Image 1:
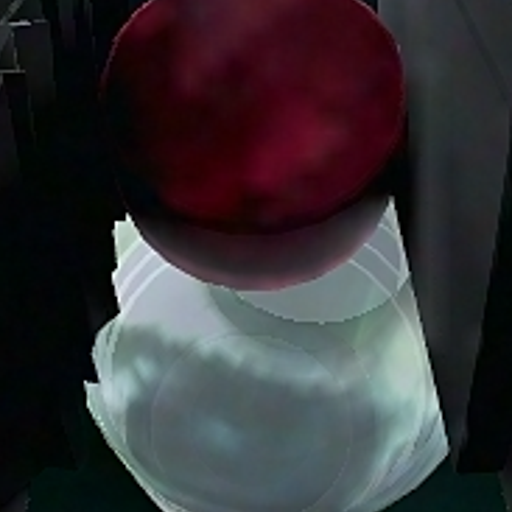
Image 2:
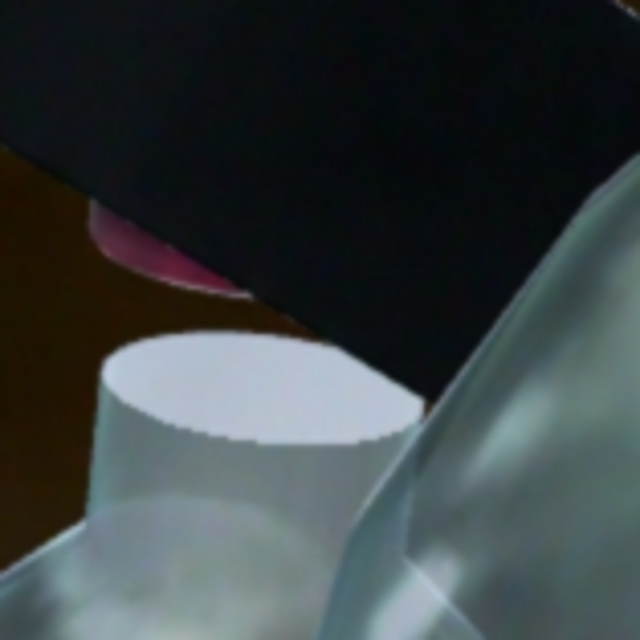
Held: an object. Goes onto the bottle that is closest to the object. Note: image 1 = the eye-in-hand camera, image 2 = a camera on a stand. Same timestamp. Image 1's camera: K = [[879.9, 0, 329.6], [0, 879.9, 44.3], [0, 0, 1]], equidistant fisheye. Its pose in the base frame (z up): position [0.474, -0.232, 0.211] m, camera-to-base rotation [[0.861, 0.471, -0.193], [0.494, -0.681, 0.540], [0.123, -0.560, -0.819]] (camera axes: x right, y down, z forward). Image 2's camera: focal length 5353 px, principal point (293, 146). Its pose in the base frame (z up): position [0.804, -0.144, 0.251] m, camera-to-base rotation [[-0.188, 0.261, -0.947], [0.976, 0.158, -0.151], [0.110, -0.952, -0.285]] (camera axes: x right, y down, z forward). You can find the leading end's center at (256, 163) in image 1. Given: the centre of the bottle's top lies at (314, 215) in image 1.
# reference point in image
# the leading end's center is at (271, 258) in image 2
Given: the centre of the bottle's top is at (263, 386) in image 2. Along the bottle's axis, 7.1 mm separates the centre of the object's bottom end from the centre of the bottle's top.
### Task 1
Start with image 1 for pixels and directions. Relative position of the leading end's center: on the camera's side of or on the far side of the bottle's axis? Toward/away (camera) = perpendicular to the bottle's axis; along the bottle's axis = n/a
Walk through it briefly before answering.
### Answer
Image 1: leading end at (256, 163), bottle at (314, 215)
Image 2: leading end at (271, 258), bottle at (263, 386)
Let g be the gap along the axis, d the offset away from image 1's camera, and s the offset to the right in image 1
s ≈ -6.3 mm
In image 1 it looks 3.2 mm out along the axis: 0.41 g + 0.91 d + 0.08 s = 3.2
In image 2 it looks 8.8 mm out along the axis: 0.94 g + 0.07 d - 0.32 s = 8.8
Solving: g = 7.2 mm, d = 0.8 mm
Answer: Far side

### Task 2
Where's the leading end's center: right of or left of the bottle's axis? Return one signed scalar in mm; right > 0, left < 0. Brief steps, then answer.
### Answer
Leading end at (256, 163), bottle at (314, 215)
Gap along the axis ≈ 7.1 mm
Pushed straight on, it lands at (252, 195)
Its miss has a component of 63.8 px left
Scale that way ≈ 10.17 px/mm
Offset = 63.8 / 10.17 = 6.3 mm
Answer: -6.3

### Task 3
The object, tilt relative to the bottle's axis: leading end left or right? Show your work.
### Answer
Leading end at (256, 163)
10 mm back along its center line: (254, 107)
If it were straight, that would be at (262, 109)
The difference has a component of 8.6 px left
At about 12.2 px/mm, that's 8.6 / 12.2 = 0.7 mm
Its top leans asin(0.7 / 10) = 4° that way, so its leading end points right
Answer: Right

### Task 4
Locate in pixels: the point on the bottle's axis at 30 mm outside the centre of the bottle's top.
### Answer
(360, 44)

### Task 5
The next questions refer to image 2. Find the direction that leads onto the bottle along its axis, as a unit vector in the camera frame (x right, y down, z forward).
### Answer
[-0.11, 0.95, 0.28]

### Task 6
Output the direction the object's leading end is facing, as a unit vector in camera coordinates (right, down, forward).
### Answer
[-0.10, 0.97, 0.22]

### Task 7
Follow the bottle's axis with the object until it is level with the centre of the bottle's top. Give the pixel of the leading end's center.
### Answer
(259, 355)

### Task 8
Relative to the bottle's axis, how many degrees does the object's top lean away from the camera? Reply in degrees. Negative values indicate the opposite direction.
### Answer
+4

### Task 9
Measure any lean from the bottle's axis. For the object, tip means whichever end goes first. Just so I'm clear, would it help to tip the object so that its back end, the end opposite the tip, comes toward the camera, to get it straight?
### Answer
Yes

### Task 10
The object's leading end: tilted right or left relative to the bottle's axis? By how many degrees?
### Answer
1 deg right
